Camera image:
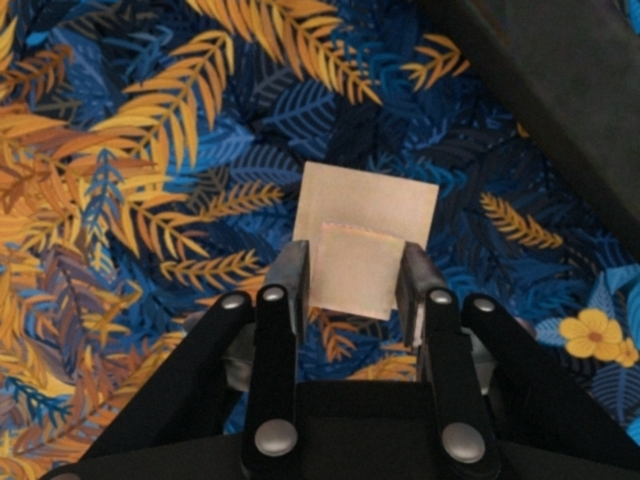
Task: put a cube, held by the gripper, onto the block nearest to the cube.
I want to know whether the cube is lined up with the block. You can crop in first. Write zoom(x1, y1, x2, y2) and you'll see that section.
zoom(180, 120, 530, 470)
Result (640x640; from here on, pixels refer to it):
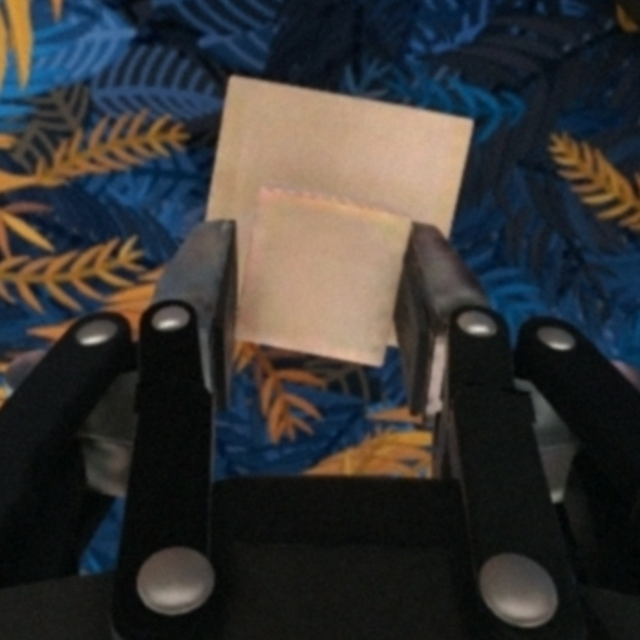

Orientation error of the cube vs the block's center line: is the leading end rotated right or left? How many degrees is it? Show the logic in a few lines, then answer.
Leading end at [318, 255]
20 mm back along its center line: [320, 270]
If it were straight, that would be at [328, 277]
The difference has a component of 7.9 px left
At about 4.89 px/mm, that's 7.9 / 4.89 = 1.6 mm
Its tail end leans asin(1.6 / 20) = 5° that way, so its leading end points right
Answer: Right, 5°

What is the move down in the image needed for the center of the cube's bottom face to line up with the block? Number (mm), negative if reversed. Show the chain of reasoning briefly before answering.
Leading end at [318, 255], block at [329, 218]
Gap along the axis ≈ 14.8 mm
Pushed straight on, it lands at [312, 241]
Its miss has a component of 23.0 px down in the image
Scale that way ≈ 3.99 px/mm
Offset = 23.0 / 3.99 = 5.8 mm
Answer: -5.8

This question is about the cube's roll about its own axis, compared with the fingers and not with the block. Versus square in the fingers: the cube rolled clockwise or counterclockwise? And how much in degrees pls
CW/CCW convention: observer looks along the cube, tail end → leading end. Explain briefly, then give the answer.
Across its leading end, its midline runs from [254, 243] to [382, 267]
Square in the fingers, that would run from [253, 254] to [383, 256]
So it's rolled about 10° clockwise
Answer: Clockwise, 10°

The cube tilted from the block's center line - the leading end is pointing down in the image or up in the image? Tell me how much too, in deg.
Down, 4°

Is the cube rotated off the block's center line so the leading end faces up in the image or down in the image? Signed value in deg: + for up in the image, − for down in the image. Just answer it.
-4

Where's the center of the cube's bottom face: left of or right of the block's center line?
Left

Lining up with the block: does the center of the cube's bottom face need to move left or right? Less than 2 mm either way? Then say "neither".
Right

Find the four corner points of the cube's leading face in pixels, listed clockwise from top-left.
[266, 179], [395, 202], [369, 330], [243, 306]
